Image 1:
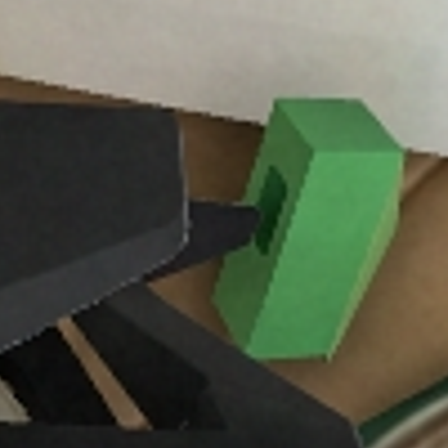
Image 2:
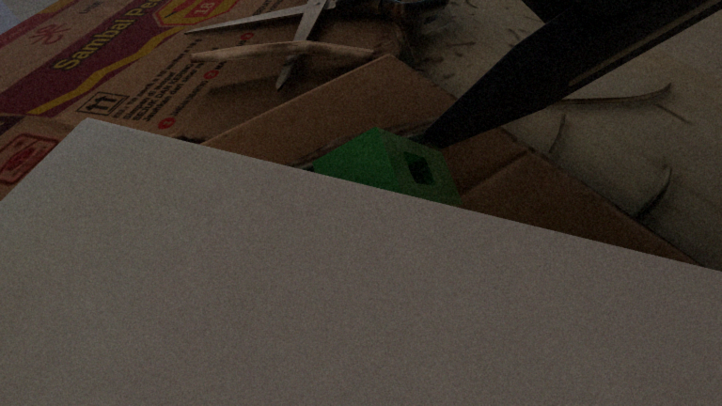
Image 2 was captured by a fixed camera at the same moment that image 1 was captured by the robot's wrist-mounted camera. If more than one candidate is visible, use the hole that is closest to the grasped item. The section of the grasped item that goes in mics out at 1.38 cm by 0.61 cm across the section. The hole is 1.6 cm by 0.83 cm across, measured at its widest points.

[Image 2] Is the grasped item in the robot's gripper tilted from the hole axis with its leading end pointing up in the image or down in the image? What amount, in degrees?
down, 5.2°
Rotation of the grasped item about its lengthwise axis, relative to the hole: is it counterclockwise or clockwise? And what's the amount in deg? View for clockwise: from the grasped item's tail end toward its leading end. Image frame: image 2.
clockwise, 11.0°
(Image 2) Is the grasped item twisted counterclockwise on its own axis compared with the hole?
no
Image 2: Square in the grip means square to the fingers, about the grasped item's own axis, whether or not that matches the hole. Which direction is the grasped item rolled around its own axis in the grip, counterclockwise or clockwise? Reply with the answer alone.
clockwise
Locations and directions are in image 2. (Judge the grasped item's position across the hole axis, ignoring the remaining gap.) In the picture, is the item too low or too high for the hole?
It's too high in the picture.
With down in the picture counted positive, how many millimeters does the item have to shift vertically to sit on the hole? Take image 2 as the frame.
5 mm
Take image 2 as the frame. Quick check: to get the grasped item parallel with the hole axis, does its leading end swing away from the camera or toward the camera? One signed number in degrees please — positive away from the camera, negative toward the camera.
5.1
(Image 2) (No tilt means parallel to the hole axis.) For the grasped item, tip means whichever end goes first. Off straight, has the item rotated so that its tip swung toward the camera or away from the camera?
Toward the camera
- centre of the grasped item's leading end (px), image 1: (255, 225)
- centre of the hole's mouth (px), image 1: (268, 210)
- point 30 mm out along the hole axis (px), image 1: (111, 210)
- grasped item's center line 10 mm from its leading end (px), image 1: (205, 232)
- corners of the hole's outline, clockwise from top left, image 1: (271, 160), (289, 186), (264, 259), (248, 232)
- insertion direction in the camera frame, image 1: [0.94, 0.08, 0.33]
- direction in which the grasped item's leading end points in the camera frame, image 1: [0.91, -0.02, 0.40]
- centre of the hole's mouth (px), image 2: (420, 169)
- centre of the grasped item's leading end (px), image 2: (429, 142)
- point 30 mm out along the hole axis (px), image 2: (542, 110)
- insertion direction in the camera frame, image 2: [-0.81, 0.38, 0.44]
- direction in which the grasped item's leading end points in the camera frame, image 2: [-0.80, 0.48, 0.36]
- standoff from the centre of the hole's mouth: 5 mm
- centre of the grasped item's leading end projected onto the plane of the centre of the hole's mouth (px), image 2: (412, 151)
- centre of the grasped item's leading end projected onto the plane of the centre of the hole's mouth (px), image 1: (279, 224)
